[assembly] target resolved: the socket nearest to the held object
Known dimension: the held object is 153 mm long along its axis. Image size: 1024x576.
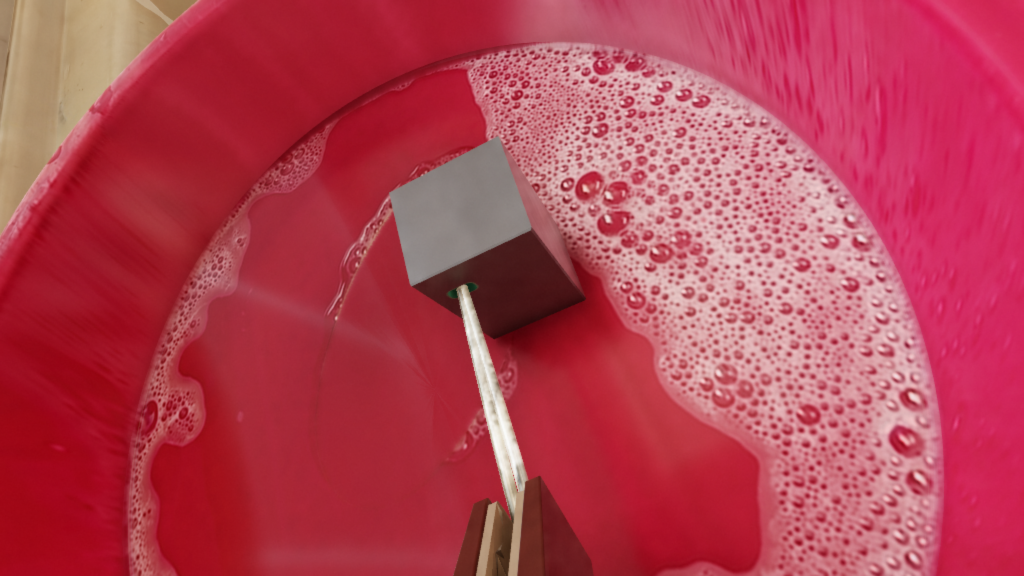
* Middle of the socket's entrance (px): (462, 290)
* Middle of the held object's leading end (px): (461, 286)
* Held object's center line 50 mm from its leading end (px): (510, 465)
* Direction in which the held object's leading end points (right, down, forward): [-0.27, -0.78, 0.56]
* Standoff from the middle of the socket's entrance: 2.1 mm
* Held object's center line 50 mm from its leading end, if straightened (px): (512, 471)
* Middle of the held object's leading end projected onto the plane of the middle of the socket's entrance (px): (459, 280)
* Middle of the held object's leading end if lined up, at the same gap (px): (464, 297)

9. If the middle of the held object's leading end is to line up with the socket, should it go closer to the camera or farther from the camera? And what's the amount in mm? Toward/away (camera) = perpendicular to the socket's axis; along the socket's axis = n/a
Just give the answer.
Farther, 6.4 mm

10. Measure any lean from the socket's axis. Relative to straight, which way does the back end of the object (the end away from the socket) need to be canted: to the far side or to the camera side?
Far side

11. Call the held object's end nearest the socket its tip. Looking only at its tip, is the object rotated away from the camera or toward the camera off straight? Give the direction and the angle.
Away from the camera, 7.9°
